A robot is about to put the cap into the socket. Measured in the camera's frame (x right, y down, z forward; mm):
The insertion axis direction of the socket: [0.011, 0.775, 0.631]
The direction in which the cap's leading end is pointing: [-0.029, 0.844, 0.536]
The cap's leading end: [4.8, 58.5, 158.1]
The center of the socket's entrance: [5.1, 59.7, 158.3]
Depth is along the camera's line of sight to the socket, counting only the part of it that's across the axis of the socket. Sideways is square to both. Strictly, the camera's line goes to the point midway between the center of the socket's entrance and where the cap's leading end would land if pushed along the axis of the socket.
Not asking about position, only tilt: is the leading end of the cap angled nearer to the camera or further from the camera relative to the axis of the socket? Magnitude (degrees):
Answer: nearer, 7 degrees
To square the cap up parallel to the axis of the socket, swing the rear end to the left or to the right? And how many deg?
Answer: left, 2 degrees
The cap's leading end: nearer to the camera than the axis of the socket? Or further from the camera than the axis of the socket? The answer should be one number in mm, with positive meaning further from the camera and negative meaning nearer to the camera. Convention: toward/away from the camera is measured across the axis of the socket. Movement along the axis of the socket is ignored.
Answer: 1
